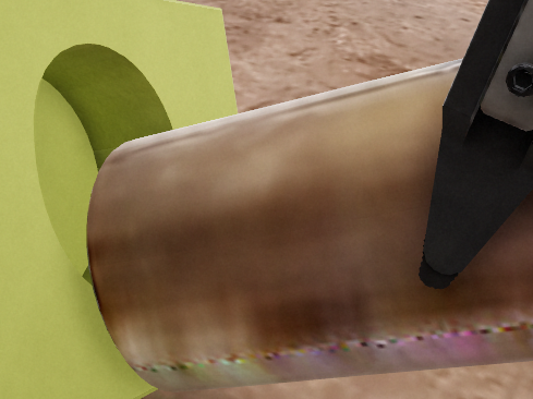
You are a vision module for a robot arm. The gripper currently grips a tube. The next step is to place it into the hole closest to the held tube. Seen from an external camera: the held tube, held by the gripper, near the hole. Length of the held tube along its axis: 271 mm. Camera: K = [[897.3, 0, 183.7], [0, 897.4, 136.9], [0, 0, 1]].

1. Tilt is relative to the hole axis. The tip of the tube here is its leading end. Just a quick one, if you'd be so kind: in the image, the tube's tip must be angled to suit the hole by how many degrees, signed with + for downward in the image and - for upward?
-3°
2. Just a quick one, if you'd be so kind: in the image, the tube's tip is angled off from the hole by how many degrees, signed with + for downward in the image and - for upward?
+3°
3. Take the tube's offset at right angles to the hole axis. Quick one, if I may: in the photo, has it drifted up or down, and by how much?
Down, 25 mm
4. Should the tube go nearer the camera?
Yes
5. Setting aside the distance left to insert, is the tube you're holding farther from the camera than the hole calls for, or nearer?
Farther
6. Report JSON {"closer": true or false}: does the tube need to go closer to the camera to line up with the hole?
{"closer": true}
